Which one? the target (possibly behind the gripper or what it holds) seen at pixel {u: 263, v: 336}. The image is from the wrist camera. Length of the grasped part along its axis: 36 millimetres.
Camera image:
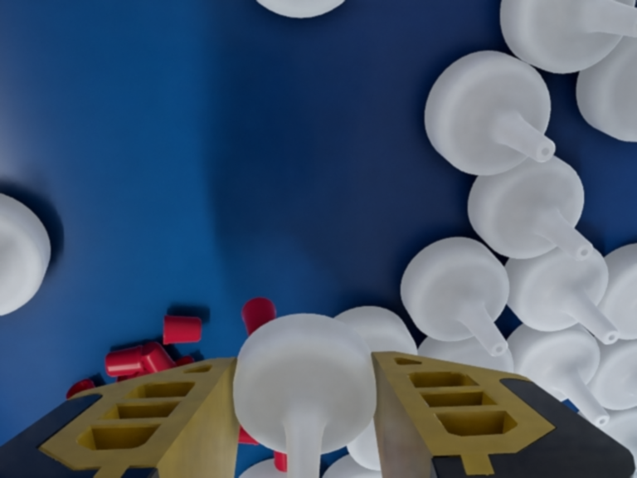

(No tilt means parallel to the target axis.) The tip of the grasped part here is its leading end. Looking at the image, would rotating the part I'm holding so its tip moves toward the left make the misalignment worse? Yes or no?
No
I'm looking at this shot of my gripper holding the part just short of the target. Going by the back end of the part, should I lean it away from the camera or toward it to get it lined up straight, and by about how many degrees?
Away from the camera, 3°
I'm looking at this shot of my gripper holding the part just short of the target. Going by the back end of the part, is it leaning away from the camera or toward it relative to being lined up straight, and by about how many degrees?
Toward the camera, 3°
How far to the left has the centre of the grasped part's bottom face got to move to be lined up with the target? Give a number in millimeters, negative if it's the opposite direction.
7.3
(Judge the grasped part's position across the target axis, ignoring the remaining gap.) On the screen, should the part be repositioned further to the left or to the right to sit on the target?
It should be repositioned further to the left.
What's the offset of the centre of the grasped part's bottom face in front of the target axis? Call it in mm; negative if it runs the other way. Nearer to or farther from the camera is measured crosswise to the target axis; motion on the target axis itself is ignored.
-8.2
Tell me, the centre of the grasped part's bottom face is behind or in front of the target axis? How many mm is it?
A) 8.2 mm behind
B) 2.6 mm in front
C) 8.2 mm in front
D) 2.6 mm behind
A
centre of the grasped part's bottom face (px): [305, 371]
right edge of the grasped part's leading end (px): [373, 360]
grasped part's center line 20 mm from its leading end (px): [304, 432]
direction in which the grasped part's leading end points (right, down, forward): [0.00, -0.44, 0.90]
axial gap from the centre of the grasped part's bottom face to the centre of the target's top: 6.1 mm
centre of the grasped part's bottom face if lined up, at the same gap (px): [267, 352]
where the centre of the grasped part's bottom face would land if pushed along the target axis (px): [300, 355]
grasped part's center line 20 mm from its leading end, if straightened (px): [323, 433]
